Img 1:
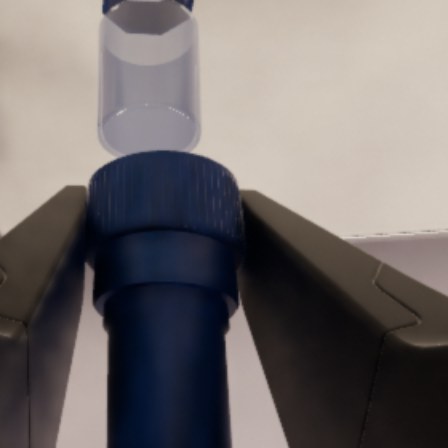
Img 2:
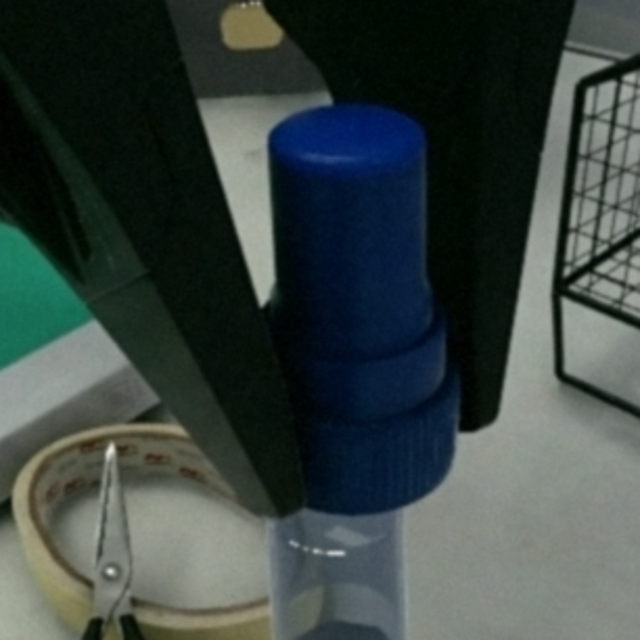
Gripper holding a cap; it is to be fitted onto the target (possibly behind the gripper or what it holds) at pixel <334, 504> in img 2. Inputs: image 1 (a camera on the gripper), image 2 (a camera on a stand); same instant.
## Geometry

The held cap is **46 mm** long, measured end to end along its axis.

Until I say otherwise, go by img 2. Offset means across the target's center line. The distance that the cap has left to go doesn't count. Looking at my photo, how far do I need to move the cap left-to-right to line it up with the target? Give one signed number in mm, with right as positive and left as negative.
-3.3 mm
